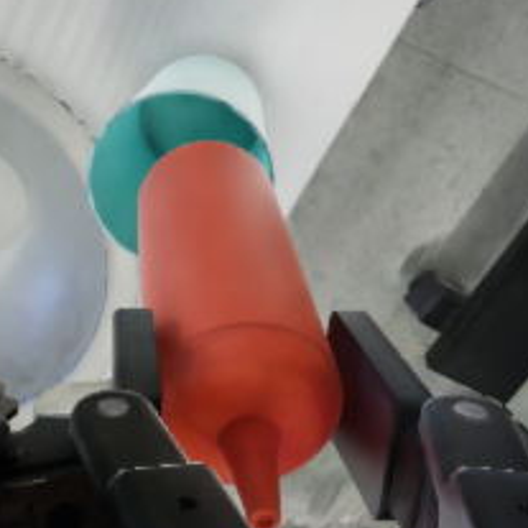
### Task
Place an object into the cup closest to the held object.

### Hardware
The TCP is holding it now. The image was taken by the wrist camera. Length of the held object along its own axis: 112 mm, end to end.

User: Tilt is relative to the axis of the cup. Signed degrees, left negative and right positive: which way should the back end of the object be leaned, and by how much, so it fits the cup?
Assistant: -10°
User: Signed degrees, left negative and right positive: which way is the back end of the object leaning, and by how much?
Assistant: +10°
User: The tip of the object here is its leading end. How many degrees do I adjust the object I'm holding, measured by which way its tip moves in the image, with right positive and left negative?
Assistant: 10°
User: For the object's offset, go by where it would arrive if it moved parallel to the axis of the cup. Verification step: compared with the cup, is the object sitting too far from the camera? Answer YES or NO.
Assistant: YES
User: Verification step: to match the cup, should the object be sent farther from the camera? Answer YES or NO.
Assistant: NO
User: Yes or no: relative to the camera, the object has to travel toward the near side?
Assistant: Yes
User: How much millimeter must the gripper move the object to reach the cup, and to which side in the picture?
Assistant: 8 mm to the left
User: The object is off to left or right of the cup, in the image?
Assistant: Right
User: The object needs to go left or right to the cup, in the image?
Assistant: Left
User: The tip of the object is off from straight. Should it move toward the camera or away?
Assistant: away
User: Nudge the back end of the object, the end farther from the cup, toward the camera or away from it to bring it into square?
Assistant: Toward the camera
